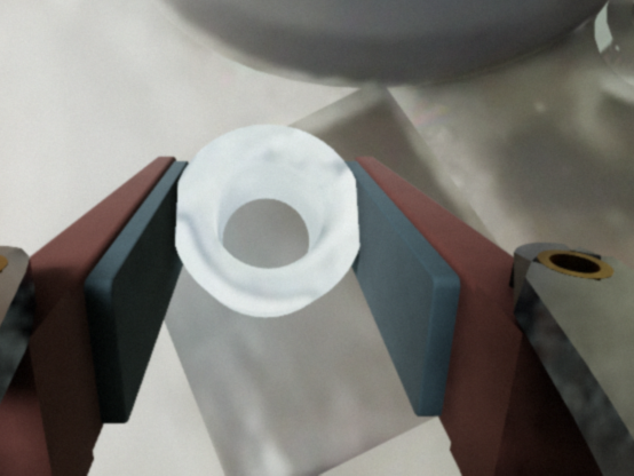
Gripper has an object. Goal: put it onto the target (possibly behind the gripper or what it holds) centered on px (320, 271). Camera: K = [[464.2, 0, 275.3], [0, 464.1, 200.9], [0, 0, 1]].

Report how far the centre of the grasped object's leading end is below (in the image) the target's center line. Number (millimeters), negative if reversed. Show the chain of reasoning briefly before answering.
Bottom at (266, 240), target at (320, 271)
Gap along the axis ≈ 6.5 mm
Pushed straight on, it lands at (270, 245)
Its miss has a component of 27.6 px up in the image
Scale that way ≈ 3.78 px/mm
Offset = 27.6 / 3.78 = 7.3 mm
So: -7.3
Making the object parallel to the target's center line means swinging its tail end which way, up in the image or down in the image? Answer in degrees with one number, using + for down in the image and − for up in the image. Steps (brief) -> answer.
Bottom at (266, 240)
20 mm back along its center line: (267, 221)
If it were straight, that would be at (249, 219)
The difference has a component of 2.3 px down in the image
At about 4.55 px/mm, that's 2.3 / 4.55 = 0.5 mm
Its tail end leans asin(0.5 / 20) = 1° that way, so its bottom points up in the image
So: -1
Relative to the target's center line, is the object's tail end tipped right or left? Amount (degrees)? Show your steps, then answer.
Bottom at (266, 240)
20 mm back along its center line: (267, 221)
If it were straight, that would be at (249, 219)
The difference has a component of 17.3 px right
At about 4.64 px/mm, that's 17.3 / 4.64 = 3.7 mm
Its tail end leans asin(3.7 / 20) = 11° that way, so its bottom points left
So: right, 11°
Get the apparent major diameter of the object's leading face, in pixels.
150 px
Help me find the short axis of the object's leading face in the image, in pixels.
147 px
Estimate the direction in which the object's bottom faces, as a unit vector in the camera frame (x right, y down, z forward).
[-0.04, 0.28, 0.96]
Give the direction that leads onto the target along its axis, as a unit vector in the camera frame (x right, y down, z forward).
[0.15, 0.30, 0.94]
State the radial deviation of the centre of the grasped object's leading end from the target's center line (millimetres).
15.1 mm
